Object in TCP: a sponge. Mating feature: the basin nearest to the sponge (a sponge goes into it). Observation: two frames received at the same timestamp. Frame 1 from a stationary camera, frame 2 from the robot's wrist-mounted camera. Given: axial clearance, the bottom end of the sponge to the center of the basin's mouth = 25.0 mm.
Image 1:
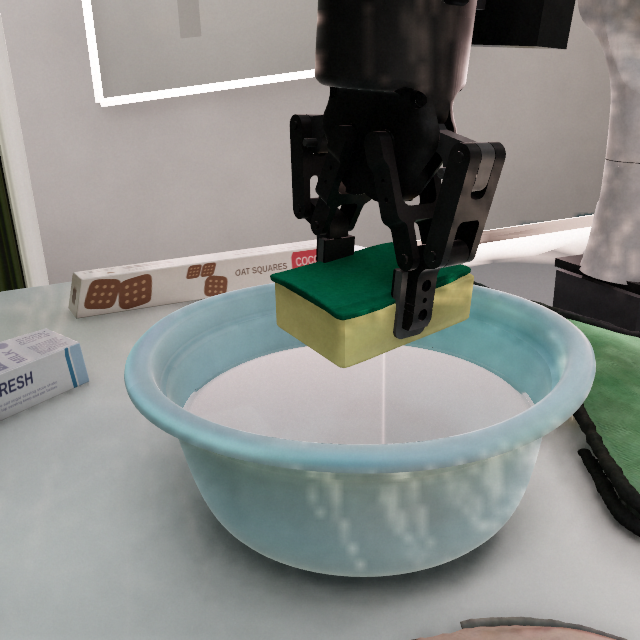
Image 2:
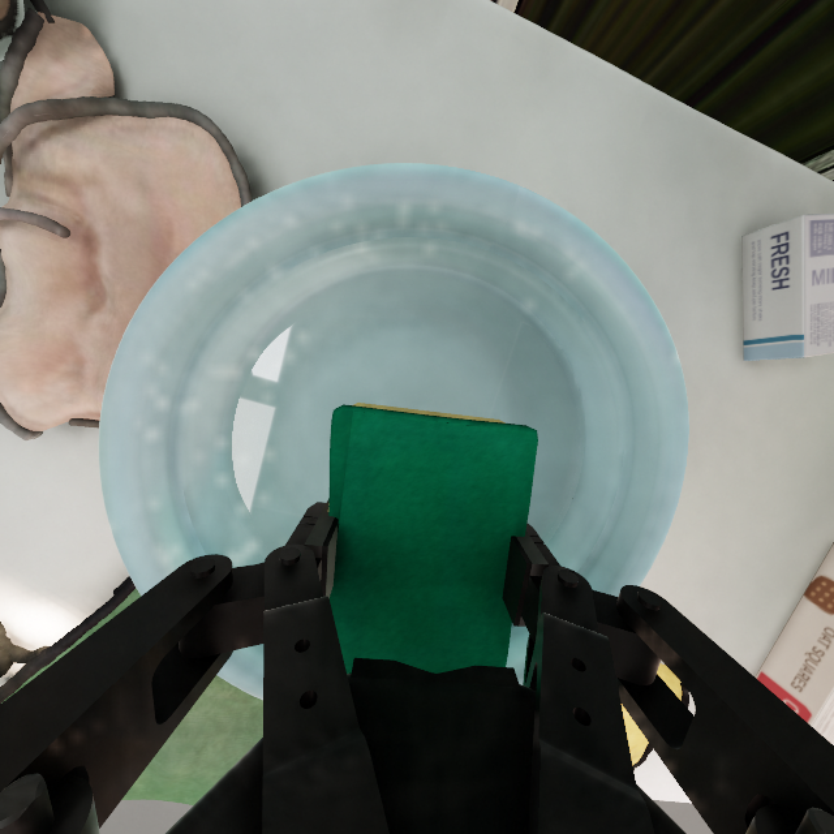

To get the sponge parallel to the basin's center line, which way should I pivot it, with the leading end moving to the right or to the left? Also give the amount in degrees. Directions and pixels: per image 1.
1° right

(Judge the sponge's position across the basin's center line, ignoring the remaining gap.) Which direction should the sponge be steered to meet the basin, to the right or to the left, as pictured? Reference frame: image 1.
It should be steered to the left.

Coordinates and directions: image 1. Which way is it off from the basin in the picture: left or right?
Right

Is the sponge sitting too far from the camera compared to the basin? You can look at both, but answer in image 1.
Yes

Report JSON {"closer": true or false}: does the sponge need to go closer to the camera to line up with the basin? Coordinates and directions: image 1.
{"closer": true}

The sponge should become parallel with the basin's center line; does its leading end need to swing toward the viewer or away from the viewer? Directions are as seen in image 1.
toward

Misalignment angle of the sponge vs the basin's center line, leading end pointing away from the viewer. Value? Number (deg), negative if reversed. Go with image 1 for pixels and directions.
+6
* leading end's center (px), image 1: (371, 322)
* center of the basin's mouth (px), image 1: (356, 366)
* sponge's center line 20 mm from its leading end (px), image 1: (372, 290)
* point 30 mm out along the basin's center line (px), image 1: (356, 318)
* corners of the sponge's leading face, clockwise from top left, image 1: (271, 325), (393, 285), (471, 319), (343, 371)
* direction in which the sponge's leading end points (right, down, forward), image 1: [0.01, 0.90, 0.44]
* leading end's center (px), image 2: (418, 520)
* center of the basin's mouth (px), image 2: (417, 474)
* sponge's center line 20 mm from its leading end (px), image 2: (419, 545)
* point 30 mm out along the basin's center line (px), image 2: (425, 502)
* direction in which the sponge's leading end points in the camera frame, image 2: [-0.02, -0.14, 0.99]
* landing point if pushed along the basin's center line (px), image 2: (412, 494)
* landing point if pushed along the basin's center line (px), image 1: (371, 362)

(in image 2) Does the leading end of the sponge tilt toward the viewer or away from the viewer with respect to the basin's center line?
away
